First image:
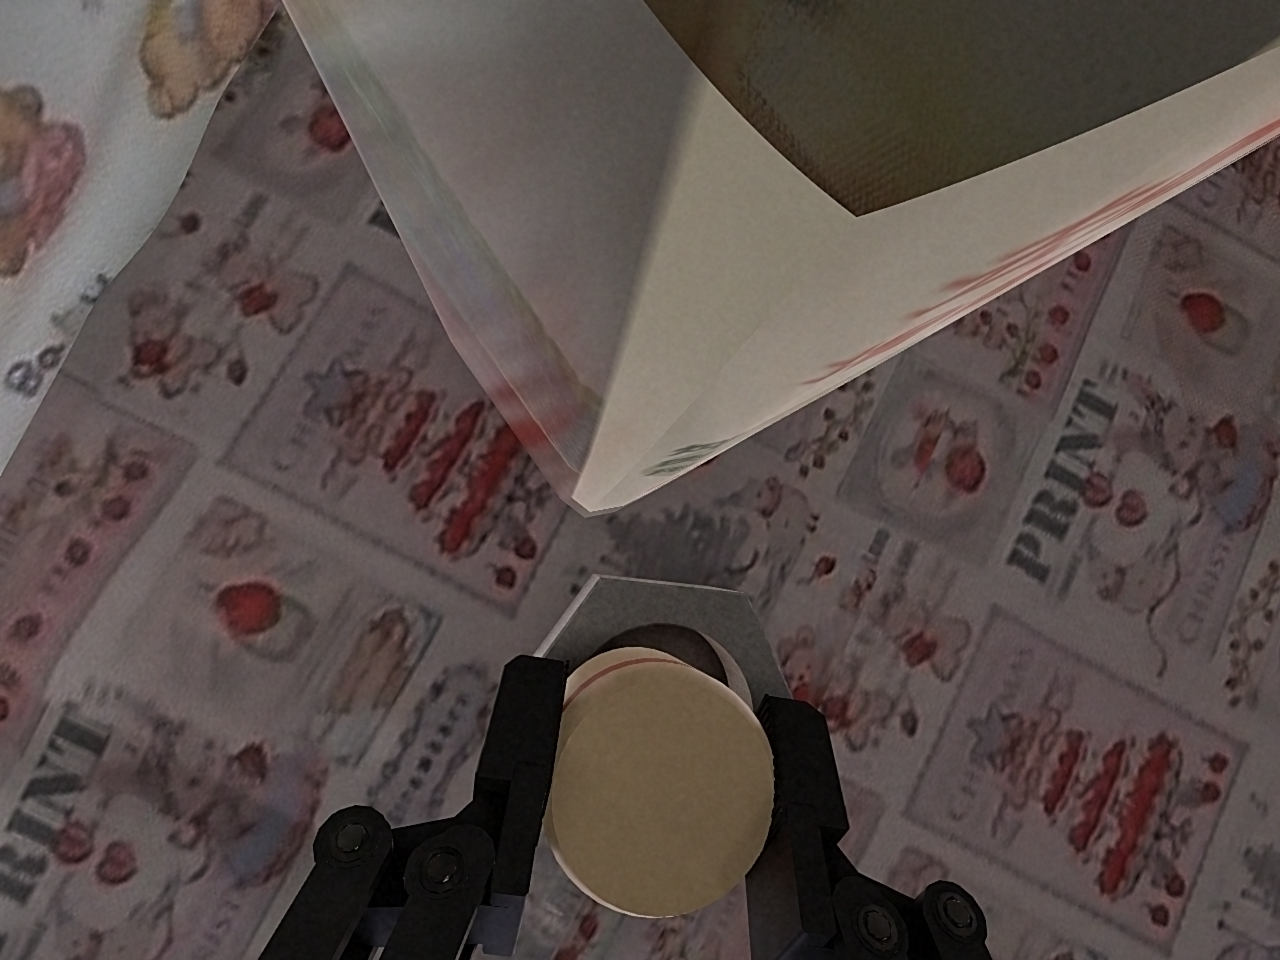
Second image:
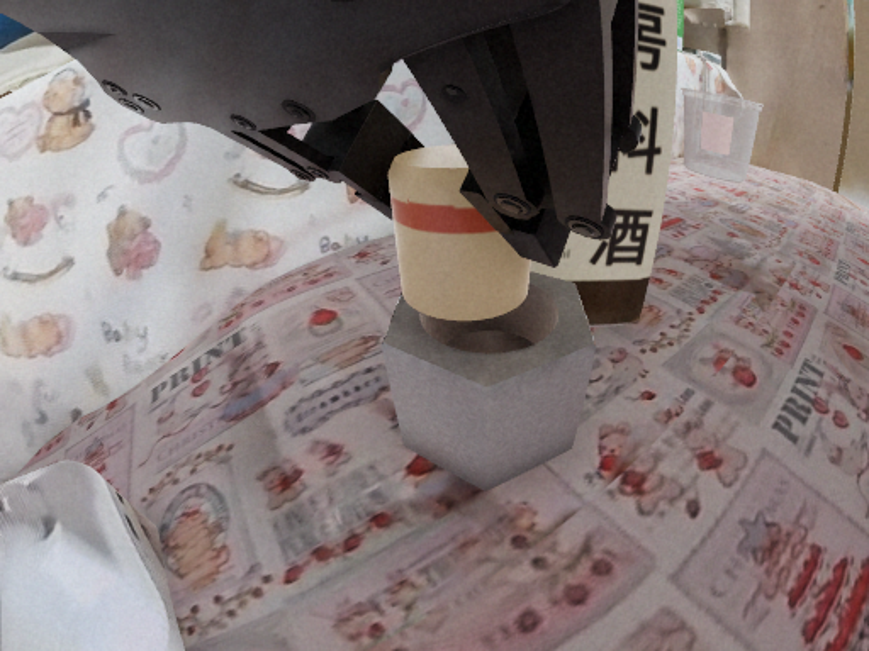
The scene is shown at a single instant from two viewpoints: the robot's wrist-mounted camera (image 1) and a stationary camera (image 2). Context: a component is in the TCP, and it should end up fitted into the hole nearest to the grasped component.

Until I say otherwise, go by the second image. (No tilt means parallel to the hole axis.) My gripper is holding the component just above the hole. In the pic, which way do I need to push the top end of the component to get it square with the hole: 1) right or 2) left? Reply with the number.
2

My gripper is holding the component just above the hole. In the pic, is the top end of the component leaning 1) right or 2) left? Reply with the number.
1

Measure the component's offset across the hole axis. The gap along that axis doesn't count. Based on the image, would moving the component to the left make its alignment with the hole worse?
Yes

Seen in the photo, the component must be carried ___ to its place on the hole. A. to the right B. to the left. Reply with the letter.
A

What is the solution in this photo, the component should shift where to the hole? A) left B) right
B

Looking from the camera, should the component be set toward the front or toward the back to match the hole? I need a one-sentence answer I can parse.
It should be set toward the front.
